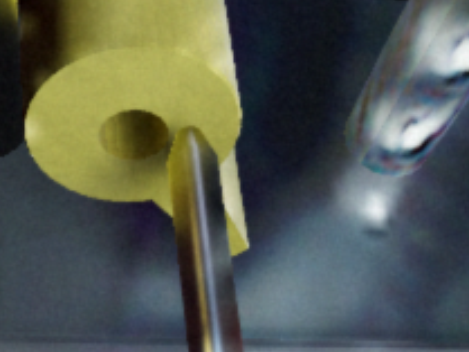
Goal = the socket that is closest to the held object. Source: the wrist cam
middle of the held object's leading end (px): x=189, y=134
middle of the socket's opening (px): x=133, y=136
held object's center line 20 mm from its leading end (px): x=203, y=251
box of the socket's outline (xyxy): [97, 109, 168, 160]
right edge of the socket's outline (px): x=169, y=131
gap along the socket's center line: 1.2 mm
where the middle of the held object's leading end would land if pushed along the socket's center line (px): x=188, y=128
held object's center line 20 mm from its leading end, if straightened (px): x=202, y=246

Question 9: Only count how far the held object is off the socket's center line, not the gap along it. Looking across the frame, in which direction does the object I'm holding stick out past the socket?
To the right.

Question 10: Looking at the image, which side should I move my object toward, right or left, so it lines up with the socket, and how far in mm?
Left, 8.6 mm

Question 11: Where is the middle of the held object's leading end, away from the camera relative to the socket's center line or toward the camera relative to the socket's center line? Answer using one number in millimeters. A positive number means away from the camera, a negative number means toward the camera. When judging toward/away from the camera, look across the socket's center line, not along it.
-0.3

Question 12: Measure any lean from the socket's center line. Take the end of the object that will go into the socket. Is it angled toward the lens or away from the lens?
Toward the lens

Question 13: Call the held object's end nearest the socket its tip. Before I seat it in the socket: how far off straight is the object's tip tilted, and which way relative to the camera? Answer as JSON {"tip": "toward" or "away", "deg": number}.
{"tip": "toward", "deg": 5}
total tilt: 5°
